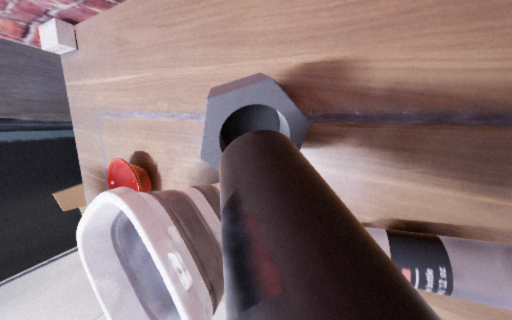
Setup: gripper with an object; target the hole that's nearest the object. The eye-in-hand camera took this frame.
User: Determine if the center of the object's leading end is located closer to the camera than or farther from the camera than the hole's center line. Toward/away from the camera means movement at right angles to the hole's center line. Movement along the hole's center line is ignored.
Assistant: Farther
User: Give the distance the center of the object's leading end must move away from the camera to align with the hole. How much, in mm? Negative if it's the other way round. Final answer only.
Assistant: -4.9
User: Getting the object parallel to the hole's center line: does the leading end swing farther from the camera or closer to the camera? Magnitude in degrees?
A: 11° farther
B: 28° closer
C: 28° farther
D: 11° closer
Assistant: A
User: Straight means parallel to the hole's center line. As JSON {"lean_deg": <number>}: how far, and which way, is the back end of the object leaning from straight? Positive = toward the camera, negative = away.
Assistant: {"lean_deg": -11}
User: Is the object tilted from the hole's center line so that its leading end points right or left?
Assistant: Left
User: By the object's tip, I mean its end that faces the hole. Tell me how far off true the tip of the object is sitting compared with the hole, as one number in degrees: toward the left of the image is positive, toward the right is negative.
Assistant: 2°
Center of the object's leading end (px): (257, 162)
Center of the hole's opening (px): (255, 140)
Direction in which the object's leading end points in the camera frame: [-0.24, -0.63, 0.74]
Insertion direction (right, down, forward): [-0.16, -0.50, 0.85]
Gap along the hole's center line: 34.3 mm
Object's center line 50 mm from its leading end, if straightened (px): (270, 199)
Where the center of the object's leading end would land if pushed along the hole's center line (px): (252, 145)
